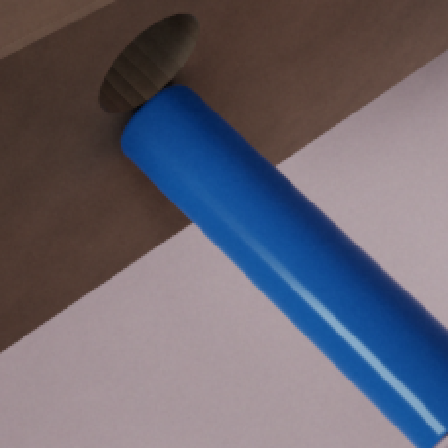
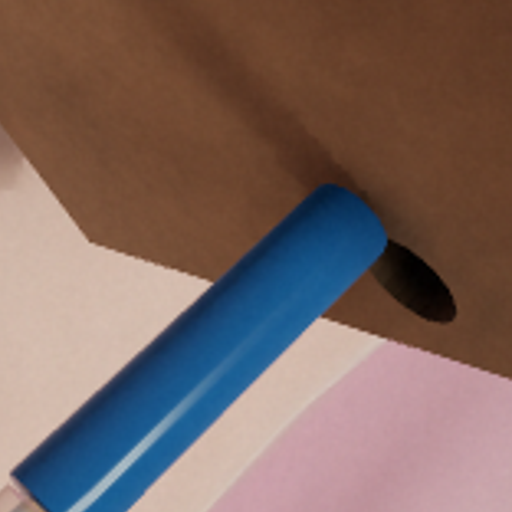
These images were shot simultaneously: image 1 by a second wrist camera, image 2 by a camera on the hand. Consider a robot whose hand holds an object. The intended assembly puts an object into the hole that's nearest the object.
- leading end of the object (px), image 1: (151, 115)
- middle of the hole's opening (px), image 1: (150, 64)
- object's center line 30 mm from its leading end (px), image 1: (378, 334)
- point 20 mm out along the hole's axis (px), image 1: (308, 220)
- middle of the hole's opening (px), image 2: (407, 280)
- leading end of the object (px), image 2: (355, 214)
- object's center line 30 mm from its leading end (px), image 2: (131, 430)
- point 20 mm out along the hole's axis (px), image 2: (268, 424)
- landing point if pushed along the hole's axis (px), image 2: (356, 212)
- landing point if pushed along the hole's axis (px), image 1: (150, 114)

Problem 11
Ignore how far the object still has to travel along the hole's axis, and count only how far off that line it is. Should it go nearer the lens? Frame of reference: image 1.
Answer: Yes

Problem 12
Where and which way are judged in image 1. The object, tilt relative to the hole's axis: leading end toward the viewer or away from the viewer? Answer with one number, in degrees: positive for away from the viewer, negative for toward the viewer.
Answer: -1

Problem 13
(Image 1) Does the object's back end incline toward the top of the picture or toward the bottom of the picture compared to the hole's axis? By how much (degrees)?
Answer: up, 1°
